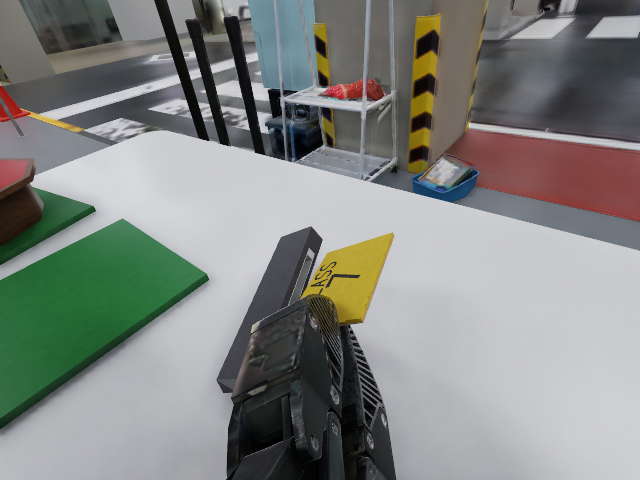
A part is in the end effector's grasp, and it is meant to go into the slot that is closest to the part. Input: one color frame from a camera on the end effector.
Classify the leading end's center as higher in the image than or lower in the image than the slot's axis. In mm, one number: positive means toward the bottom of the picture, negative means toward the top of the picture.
-6.3
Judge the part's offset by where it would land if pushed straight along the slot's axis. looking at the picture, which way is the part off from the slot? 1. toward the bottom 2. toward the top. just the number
2
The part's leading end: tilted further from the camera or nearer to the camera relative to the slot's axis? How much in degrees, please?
0°
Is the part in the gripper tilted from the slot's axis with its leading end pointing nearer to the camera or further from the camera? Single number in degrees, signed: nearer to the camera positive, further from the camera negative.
0
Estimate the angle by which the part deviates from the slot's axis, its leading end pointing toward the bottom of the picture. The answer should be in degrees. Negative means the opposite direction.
1
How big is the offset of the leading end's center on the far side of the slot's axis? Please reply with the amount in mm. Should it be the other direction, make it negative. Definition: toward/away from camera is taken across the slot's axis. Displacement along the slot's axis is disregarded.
3.5
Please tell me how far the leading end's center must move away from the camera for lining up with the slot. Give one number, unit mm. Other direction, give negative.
-3.5
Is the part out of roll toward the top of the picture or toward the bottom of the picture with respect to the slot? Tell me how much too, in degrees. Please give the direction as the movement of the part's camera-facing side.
up, 13°
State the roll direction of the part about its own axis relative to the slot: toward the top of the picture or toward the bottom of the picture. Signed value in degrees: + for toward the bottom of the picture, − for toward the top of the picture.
-13
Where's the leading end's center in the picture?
x=308, y=288
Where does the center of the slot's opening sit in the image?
x=293, y=302
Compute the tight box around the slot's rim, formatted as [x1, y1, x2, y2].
[269, 254, 312, 362]
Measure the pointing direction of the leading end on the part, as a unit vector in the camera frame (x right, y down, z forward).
[-0.78, 0.27, 0.57]
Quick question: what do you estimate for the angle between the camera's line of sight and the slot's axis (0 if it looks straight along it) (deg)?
48°
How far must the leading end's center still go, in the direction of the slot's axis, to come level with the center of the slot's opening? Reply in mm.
10.6 mm
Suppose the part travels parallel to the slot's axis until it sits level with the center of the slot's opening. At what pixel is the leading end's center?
x=295, y=291
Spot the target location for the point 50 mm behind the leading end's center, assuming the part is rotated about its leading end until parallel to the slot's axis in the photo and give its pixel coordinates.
x=380, y=272
